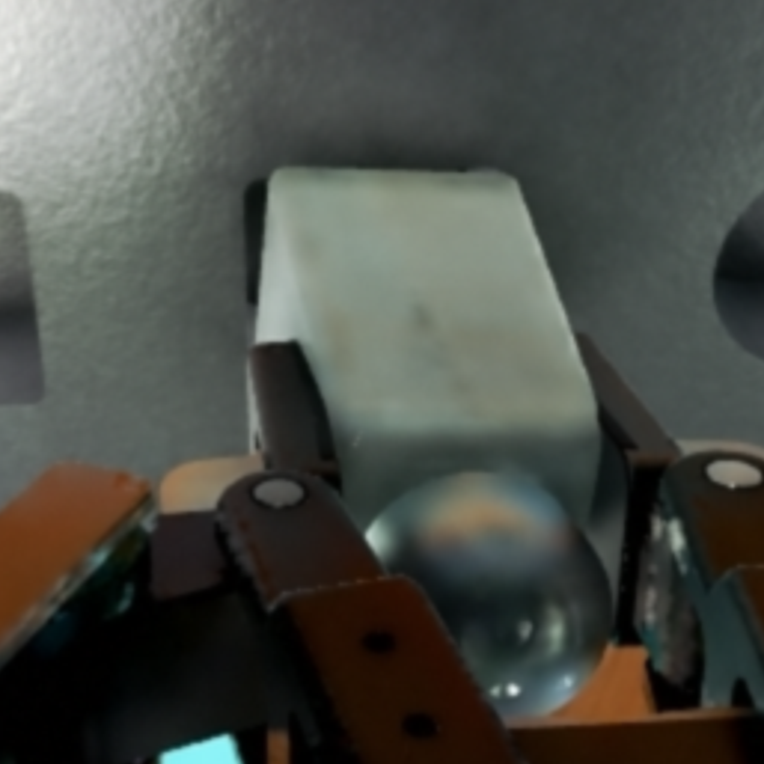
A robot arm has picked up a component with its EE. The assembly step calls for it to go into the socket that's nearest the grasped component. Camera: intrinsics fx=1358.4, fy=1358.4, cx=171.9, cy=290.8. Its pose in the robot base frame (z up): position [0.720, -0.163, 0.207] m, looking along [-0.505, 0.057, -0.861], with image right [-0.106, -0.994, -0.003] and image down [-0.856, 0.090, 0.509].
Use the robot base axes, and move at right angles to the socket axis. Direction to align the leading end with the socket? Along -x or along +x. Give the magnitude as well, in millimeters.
3.3 mm -x
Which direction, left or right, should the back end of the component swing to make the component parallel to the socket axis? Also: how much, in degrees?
1° left
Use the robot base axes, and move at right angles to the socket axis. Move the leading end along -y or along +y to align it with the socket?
+y
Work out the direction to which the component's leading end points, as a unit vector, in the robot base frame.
[0.00, 0.02, -1.00]
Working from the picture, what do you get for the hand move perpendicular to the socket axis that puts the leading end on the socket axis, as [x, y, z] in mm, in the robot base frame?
[-3.3, 0.9, 0.0]
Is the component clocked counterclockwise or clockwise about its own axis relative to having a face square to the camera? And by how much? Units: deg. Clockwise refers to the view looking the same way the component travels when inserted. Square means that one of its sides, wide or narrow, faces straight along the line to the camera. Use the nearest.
21° clockwise
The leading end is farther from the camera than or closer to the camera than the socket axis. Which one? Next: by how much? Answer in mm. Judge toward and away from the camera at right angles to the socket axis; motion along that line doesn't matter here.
3.0 mm closer
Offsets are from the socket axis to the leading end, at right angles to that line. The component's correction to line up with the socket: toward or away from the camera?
Away
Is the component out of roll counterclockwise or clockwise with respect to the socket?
Clockwise
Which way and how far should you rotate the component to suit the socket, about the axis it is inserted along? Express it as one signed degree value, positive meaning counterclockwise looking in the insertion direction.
+6°
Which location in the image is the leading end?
[379, 276]
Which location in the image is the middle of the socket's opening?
[371, 286]
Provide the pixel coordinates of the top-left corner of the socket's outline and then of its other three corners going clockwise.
[242, 179], [506, 166], [489, 384], [249, 394]
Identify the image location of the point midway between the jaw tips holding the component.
[415, 407]
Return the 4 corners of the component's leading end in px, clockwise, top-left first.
[269, 163], [518, 170], [479, 378], [251, 373]
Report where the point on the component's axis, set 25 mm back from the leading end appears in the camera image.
[408, 371]
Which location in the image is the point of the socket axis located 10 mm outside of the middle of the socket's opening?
[380, 322]
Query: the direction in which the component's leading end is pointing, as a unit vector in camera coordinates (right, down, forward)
[-0.02, -0.50, 0.86]
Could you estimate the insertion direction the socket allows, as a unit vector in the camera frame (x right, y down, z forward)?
[0.00, -0.51, 0.86]
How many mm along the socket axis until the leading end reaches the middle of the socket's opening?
2.7 mm
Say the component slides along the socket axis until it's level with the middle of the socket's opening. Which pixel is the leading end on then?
[377, 267]
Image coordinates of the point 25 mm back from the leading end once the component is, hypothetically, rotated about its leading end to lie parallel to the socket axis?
[404, 372]
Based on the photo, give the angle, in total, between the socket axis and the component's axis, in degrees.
1
